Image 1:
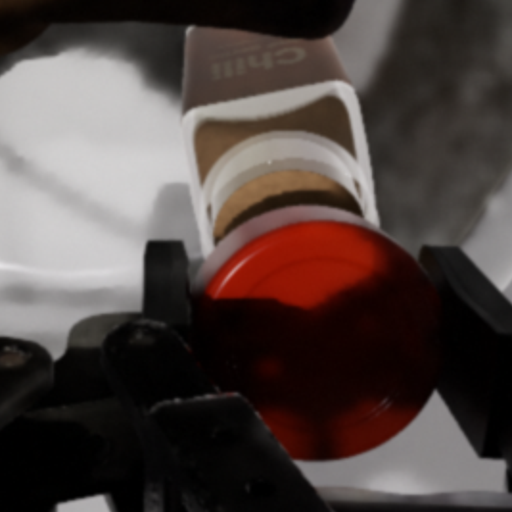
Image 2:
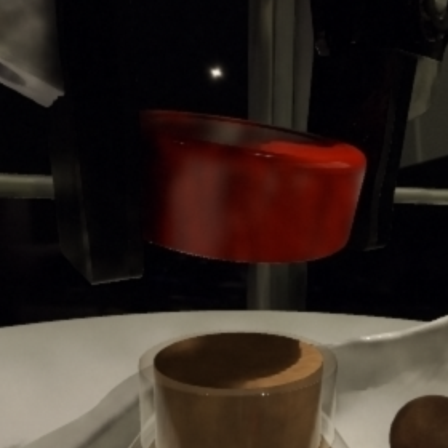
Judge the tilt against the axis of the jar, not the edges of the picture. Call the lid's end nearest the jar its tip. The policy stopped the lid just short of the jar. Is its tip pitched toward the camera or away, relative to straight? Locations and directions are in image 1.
Its tip is pitched away from the camera.
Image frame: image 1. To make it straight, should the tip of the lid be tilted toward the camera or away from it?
The tip should be tilted 17° toward the camera.
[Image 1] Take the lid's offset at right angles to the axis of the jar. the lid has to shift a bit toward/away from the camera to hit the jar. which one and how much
toward, 2.0 mm
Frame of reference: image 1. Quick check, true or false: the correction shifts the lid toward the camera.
True
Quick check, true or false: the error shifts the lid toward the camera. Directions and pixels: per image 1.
False
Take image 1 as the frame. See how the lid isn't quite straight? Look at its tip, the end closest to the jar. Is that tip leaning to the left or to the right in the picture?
Left
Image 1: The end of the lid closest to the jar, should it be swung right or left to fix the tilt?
It should be swung right.
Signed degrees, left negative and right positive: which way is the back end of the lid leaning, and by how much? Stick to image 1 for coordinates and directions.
+7°
